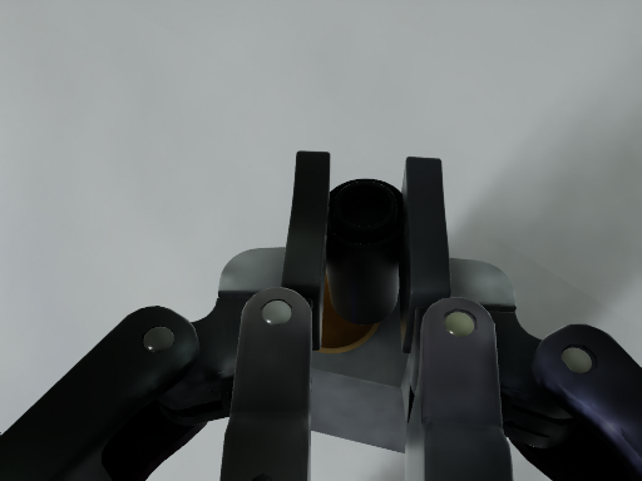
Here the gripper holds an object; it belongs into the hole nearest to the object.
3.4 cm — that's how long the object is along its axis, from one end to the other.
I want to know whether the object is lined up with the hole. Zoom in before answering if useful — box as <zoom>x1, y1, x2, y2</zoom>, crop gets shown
<zoom>220, 120, 480, 380</zoom>
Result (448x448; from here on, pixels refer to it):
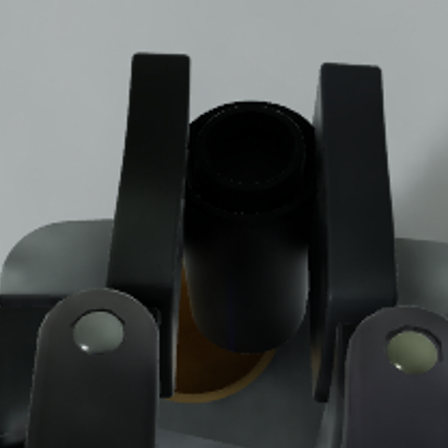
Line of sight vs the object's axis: 35.0 degrees
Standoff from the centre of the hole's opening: 0.0035 m
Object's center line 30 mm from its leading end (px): [250, 165]
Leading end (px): [248, 305]
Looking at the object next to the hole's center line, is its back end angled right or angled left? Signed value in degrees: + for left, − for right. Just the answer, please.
-6.5
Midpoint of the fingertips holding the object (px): [251, 115]
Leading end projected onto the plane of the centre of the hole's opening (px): [250, 318]
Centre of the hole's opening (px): [198, 324]
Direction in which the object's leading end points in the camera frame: [0.04, 0.64, 0.77]
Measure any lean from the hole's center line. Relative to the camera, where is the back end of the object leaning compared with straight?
Away from the camera
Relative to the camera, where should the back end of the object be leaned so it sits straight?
Toward the camera
